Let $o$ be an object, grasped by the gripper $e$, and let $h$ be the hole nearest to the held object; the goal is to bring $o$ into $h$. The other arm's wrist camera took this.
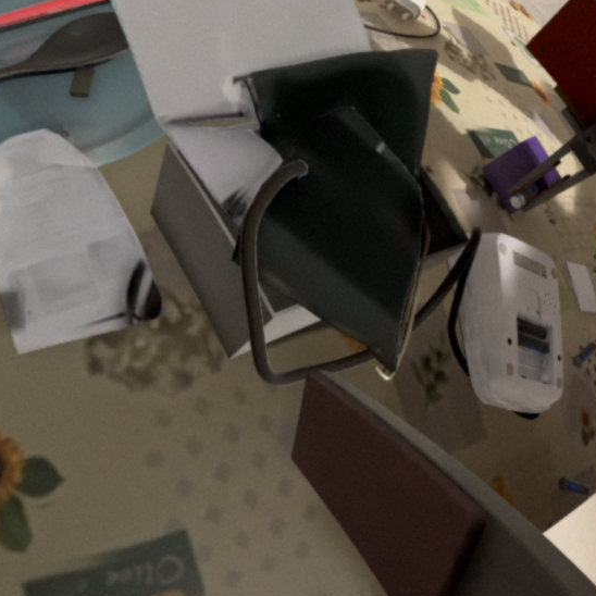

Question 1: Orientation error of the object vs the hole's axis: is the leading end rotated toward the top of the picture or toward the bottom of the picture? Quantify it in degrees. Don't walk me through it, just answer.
Up, 2 degrees
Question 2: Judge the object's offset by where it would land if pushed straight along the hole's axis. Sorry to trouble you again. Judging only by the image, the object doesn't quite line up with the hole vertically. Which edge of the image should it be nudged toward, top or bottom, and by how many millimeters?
Top, 4.4 mm
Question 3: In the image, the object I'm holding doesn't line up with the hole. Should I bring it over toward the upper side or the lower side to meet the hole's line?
upper
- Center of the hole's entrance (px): (536, 184)
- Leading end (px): (533, 188)
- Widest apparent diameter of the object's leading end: 12 px
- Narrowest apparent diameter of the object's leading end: 9 px
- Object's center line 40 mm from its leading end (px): (517, 201)
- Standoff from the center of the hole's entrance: 2.4 mm
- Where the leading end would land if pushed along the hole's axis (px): (534, 187)
